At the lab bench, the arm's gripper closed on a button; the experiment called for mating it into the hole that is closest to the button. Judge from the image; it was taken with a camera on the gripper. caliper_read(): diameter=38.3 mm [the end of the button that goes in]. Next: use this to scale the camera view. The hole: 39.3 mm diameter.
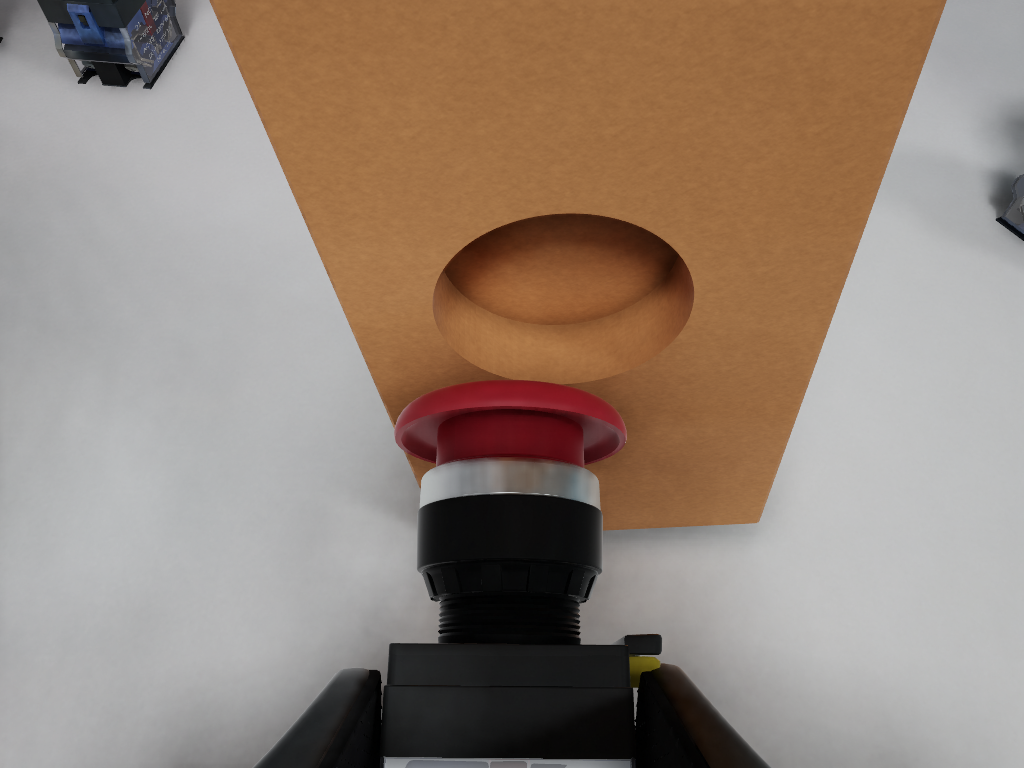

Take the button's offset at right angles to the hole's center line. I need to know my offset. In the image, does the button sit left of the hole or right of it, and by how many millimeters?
Left of it, 8.7 mm
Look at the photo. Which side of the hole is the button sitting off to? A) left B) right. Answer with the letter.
A
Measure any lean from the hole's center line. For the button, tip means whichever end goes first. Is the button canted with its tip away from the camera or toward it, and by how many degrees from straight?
Tip toward the camera, 14.2°
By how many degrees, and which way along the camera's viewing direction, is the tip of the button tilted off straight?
14.2° toward the camera
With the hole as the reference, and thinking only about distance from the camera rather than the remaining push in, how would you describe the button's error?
Further from the camera than the target
